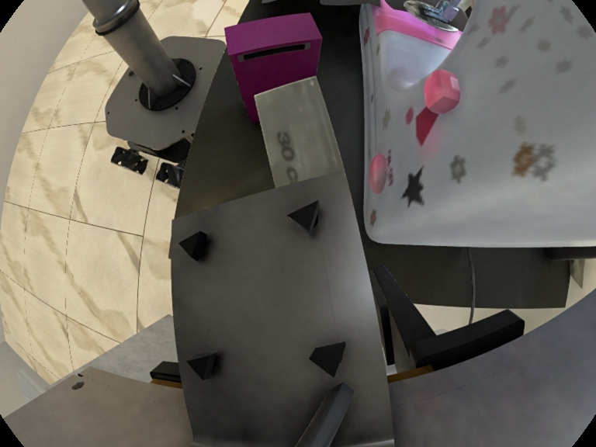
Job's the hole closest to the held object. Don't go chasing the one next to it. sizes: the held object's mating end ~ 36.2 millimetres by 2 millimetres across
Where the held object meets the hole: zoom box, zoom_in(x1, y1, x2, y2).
zoom_in(170, 10, 330, 170)
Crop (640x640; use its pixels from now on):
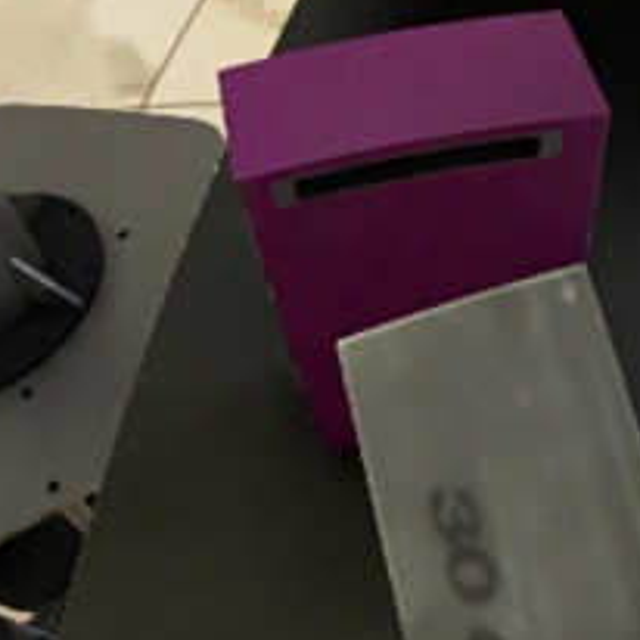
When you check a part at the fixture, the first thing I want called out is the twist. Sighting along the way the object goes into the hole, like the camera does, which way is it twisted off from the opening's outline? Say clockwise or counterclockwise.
counterclockwise
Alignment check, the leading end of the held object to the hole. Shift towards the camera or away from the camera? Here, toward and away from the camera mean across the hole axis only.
away
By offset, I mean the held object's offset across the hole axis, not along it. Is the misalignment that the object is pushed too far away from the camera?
No
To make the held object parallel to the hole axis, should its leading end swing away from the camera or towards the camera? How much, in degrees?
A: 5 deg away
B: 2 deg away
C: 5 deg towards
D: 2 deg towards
A
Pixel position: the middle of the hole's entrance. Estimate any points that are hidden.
(418, 164)
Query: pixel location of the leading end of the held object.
(458, 301)
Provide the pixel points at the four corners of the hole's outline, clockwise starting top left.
(290, 180), (541, 134), (540, 156), (296, 201)
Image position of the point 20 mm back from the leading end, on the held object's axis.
(492, 424)
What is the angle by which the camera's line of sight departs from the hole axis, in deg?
46
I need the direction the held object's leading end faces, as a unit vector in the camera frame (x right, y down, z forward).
[-0.24, -0.97, -0.04]
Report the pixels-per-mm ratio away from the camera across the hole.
4.1
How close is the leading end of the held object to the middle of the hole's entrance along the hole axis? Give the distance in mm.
32.4 mm
